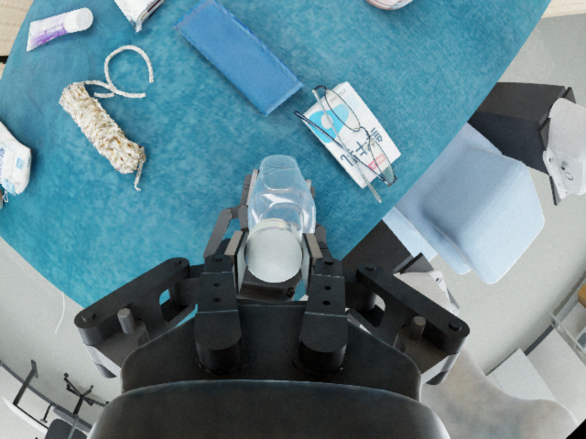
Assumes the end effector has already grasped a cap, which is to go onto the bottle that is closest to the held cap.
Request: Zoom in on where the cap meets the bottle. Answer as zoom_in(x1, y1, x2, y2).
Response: zoom_in(230, 180, 340, 290)
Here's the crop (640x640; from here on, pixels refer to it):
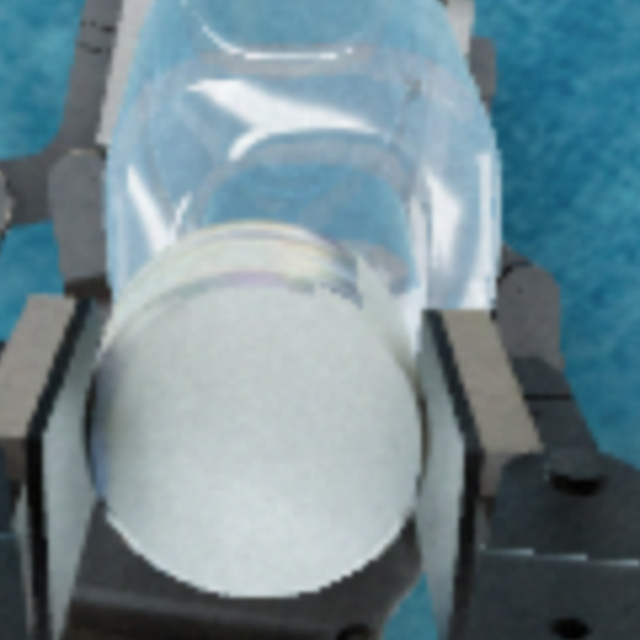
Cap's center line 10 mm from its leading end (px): [257, 413]
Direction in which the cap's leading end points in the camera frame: [-0.06, -0.30, 0.95]
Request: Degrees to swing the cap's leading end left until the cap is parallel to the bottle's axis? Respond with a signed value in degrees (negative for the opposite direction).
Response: 0.0
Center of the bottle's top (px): [310, 350]
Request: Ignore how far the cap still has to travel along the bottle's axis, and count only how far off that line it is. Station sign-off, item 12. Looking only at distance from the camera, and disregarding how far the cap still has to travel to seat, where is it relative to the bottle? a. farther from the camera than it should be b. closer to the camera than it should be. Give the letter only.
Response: a
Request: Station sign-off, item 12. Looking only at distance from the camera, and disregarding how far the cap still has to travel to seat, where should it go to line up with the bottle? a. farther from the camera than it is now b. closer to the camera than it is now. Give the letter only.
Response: b
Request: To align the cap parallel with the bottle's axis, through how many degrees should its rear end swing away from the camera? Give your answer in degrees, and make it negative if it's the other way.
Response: 6.9
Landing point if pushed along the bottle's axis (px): [258, 364]
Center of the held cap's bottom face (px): [258, 374]
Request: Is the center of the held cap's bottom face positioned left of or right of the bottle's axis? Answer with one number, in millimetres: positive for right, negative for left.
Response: -5.6
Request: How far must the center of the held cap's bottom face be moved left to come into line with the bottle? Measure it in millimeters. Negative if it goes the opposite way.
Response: -5.6
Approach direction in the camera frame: [-0.06, -0.41, 0.91]
